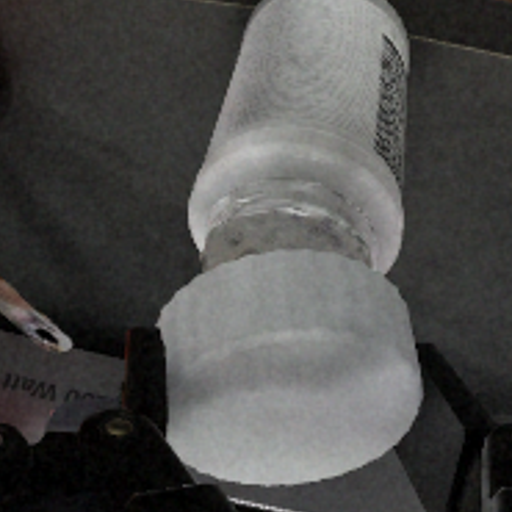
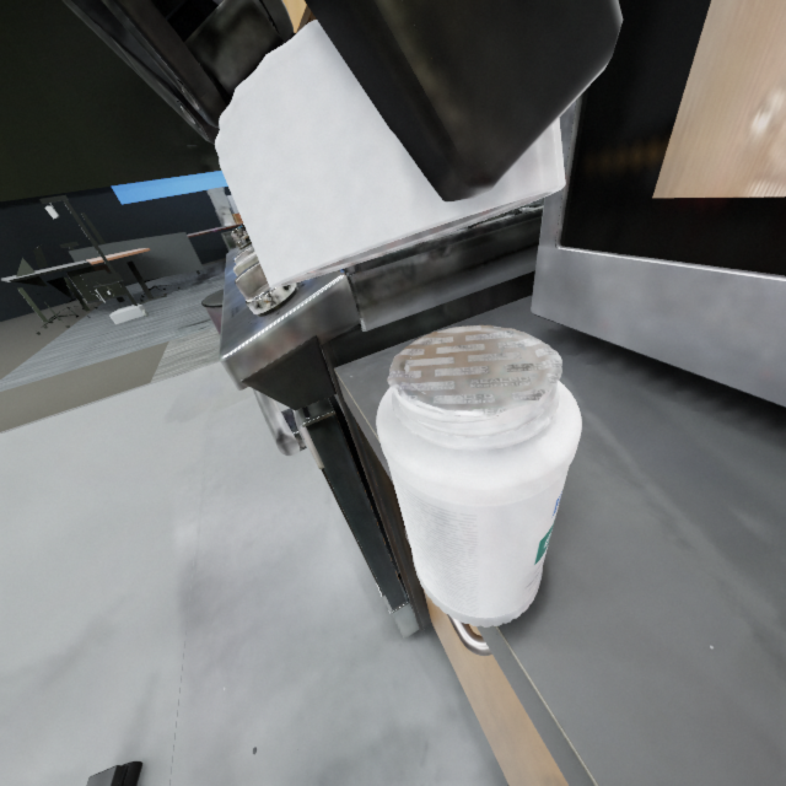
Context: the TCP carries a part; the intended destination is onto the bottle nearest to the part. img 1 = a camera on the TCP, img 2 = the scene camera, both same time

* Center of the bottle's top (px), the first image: [285, 273]
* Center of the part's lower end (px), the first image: [281, 340]
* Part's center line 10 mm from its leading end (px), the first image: [286, 381]
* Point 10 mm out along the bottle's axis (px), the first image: [278, 305]
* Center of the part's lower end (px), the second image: [406, 244]
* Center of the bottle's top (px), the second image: [468, 360]
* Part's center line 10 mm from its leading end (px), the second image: [390, 182]
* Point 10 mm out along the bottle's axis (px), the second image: [467, 322]
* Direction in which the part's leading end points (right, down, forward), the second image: [0.29, 0.87, 0.39]
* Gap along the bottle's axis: 28.7 mm
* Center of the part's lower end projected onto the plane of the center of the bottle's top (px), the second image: [422, 373]
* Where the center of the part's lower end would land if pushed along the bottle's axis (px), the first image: [301, 239]

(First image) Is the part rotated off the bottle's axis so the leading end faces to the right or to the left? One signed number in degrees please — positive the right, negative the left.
-14

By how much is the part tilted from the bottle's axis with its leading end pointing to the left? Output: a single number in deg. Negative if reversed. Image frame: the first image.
+14

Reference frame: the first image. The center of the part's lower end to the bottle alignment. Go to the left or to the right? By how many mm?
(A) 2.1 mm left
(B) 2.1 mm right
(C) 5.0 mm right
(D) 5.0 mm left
A

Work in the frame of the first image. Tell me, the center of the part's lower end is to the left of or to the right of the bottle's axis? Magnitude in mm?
Right, 2.1 mm

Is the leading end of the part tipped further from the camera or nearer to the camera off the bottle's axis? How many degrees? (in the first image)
Further, 2 degrees

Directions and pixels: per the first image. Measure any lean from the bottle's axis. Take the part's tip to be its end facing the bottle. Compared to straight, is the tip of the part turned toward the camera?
No

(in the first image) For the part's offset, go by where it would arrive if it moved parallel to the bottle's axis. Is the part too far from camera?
No

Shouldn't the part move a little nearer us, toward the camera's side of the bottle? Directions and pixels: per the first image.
No
